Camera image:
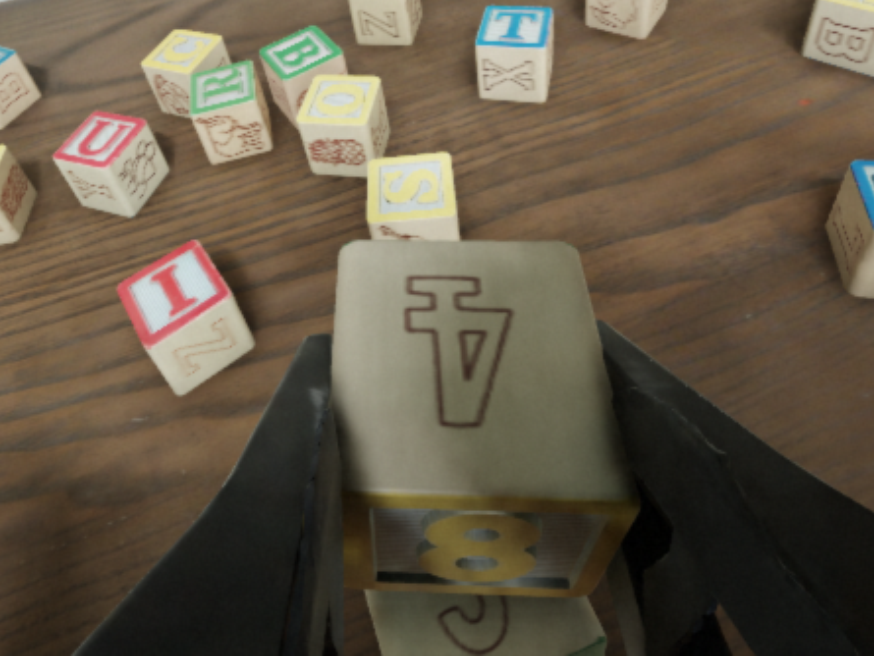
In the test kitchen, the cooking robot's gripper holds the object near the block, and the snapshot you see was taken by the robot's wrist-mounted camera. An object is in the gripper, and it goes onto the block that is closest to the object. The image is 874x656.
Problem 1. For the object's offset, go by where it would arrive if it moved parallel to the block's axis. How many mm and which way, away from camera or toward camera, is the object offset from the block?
5.2 mm away from the camera.

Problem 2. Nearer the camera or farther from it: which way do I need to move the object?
Nearer the camera.

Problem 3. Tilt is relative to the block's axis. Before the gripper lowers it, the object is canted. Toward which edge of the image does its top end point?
Right

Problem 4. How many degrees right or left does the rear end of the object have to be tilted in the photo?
7° left.

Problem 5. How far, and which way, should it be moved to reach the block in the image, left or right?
1.7 mm left

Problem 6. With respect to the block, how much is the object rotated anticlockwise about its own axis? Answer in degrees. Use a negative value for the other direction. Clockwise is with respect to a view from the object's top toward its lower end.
-20

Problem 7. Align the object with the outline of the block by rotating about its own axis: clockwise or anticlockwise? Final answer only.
anticlockwise
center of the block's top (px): (460, 559)
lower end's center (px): (454, 464)

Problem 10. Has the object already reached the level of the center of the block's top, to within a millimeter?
no
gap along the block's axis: 19.7 mm
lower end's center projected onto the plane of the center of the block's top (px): (464, 518)
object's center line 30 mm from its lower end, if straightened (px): (433, 350)
